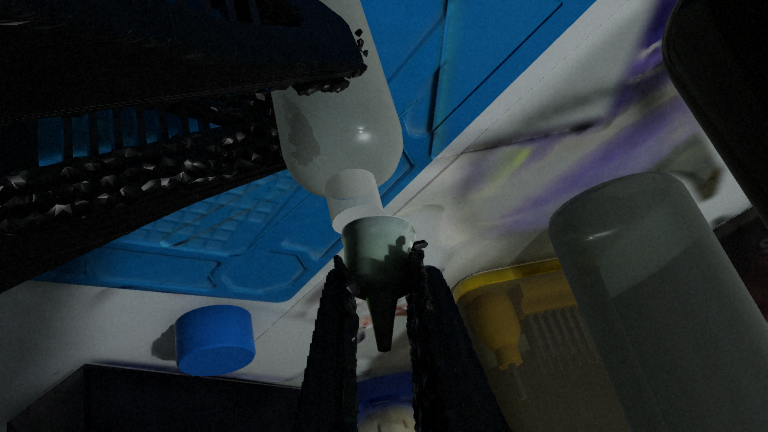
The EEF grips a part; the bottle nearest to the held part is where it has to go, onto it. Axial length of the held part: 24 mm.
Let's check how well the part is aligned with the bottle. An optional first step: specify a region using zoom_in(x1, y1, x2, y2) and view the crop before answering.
zoom_in(260, 140, 480, 360)
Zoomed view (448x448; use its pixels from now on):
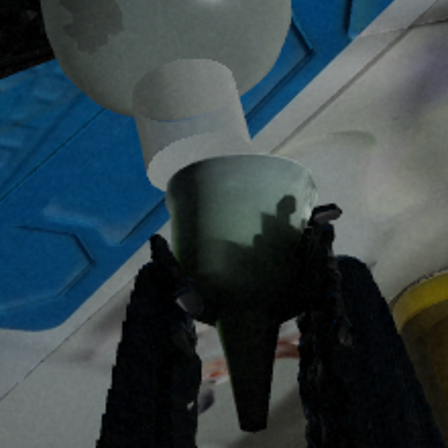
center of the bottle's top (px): (200, 164)
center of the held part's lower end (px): (240, 187)
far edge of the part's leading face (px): (248, 218)
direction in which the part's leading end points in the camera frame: [-0.06, -0.89, 0.45]
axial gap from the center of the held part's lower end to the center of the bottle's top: 4 mm
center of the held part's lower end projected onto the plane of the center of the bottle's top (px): (232, 154)

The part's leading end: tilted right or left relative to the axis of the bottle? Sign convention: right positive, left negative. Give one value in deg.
10

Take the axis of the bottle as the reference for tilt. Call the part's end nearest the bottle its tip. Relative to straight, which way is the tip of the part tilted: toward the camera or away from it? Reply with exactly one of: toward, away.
toward

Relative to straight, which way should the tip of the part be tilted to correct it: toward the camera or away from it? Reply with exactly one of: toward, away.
away
